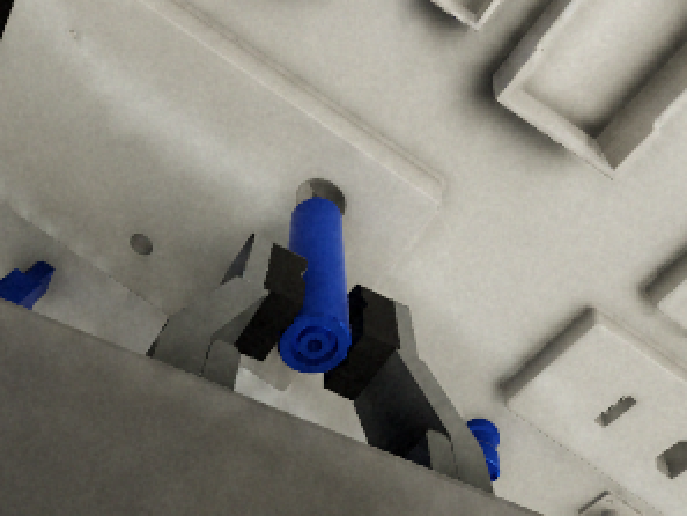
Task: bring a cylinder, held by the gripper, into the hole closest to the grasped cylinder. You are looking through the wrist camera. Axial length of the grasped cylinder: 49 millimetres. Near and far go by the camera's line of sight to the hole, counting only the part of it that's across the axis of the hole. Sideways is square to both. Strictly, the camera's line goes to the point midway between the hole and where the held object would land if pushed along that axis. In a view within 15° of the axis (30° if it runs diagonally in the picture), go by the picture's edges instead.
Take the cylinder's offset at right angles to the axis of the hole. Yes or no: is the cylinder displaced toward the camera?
No
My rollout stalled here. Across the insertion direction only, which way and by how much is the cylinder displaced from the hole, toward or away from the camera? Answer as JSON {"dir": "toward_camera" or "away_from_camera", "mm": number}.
{"dir": "away_from_camera", "mm": 2.9}
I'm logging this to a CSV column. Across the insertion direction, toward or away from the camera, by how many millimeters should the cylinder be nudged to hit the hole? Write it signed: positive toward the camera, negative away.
2.9
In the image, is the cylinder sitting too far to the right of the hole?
Yes
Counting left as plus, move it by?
1.5 mm
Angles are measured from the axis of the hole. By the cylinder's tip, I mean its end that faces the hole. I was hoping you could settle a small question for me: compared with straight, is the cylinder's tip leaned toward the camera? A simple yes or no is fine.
No
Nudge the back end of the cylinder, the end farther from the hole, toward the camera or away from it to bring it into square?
Away from it
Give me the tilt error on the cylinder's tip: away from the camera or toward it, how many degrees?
Away from the camera, 9°
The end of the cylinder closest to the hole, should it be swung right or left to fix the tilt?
It should be swung right.
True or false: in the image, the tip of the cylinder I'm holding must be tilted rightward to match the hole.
True
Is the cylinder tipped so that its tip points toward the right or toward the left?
Its tip points toward the left.
